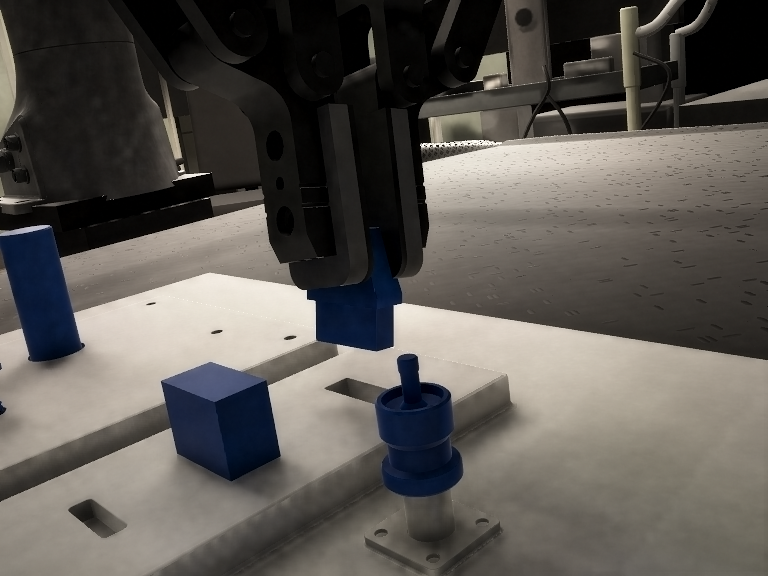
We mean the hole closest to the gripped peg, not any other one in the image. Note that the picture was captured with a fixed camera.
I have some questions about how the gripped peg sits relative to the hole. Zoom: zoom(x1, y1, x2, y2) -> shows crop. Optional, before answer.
zoom(300, 260, 470, 430)
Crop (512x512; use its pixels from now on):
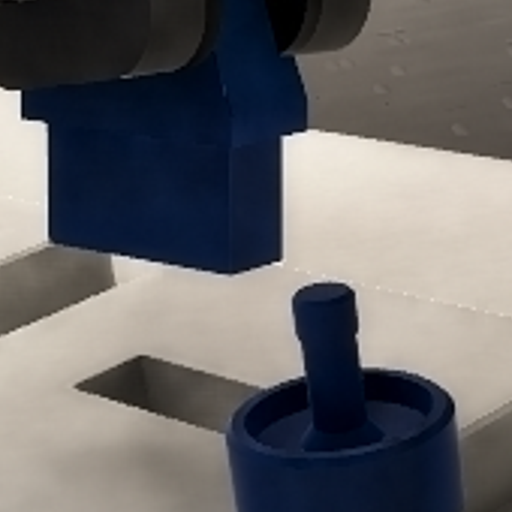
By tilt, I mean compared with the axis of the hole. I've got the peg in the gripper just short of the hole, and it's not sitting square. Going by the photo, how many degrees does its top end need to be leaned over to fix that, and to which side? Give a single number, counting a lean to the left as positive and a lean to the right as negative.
8°
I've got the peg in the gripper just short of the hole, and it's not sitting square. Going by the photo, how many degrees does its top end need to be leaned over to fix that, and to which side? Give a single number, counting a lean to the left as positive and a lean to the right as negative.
8°
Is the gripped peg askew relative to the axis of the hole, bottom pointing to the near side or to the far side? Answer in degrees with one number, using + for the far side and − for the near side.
-6
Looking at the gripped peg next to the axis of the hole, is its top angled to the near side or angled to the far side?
Far side
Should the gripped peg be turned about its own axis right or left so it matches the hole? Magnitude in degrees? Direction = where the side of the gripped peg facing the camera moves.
9° left
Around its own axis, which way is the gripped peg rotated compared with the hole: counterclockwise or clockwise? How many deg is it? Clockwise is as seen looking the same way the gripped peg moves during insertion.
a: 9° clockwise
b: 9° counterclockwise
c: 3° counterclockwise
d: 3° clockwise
b
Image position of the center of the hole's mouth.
[185, 392]
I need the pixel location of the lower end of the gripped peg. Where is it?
[163, 251]
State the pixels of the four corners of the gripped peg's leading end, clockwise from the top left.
[47, 242], [101, 229], [283, 260], [230, 276]
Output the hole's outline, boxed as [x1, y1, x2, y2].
[70, 353, 307, 436]
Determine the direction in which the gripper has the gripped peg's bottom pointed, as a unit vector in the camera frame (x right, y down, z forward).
[0.00, 0.99, 0.15]
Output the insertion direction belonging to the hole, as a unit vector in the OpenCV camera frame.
[0.13, 0.96, 0.25]
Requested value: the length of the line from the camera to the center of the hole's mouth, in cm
18.0 cm
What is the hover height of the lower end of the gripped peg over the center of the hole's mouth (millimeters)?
11.6
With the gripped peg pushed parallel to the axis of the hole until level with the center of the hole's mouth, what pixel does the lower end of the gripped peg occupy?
[185, 391]
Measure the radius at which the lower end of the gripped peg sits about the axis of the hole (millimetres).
0.2
